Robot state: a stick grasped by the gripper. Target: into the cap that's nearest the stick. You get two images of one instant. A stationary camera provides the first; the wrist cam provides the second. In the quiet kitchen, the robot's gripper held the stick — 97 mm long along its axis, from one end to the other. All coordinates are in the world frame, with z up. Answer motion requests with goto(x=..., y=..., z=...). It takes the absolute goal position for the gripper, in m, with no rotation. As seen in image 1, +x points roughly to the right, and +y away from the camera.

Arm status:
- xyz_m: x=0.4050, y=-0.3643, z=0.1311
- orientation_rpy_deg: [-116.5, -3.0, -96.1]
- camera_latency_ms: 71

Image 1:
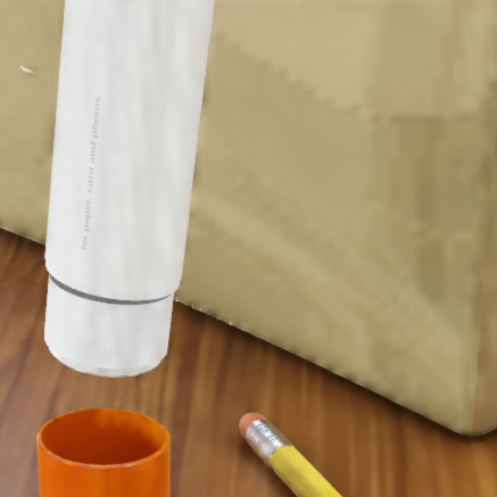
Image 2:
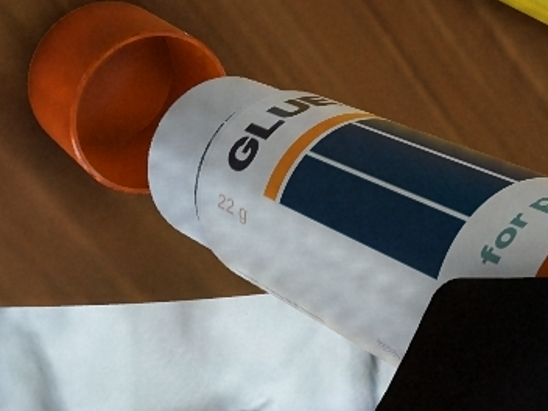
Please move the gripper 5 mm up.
goto(x=0.4050, y=-0.3643, z=0.1361)
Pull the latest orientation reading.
[-116.5, -3.0, -96.1]
